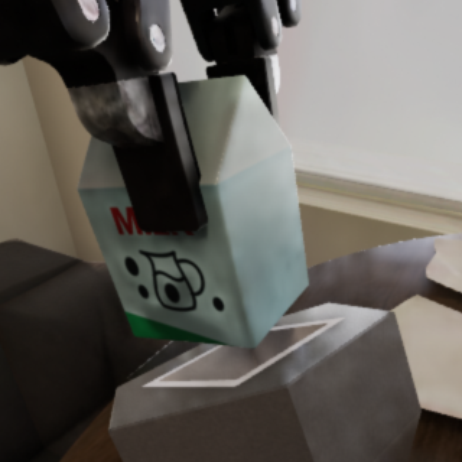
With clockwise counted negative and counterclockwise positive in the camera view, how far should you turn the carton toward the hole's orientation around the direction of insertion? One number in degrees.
-15°
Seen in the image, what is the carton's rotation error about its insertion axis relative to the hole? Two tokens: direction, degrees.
anticlockwise 15
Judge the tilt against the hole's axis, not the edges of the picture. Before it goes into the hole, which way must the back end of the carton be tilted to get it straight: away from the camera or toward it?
The back end must be tilted 19° away from the camera.
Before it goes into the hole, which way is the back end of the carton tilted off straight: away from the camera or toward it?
The back end is tilted 19° toward the camera.
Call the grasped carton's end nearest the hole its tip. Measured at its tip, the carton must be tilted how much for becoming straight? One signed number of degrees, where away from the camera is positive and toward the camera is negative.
-19°
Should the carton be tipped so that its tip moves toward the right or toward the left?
Its tip should move toward the right.
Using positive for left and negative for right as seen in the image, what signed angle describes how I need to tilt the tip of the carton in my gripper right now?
-6°
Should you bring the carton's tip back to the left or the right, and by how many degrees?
The right, 6°
